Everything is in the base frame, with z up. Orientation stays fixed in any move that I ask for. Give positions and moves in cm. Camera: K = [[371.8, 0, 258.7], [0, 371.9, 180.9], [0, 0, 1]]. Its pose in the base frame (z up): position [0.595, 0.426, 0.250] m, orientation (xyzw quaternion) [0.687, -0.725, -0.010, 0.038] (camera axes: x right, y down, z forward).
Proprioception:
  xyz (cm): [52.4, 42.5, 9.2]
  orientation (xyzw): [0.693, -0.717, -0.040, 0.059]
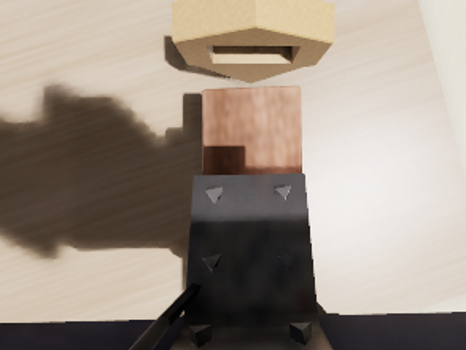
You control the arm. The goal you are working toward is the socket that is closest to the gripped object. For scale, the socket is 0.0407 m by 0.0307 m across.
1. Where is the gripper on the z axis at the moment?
9.2
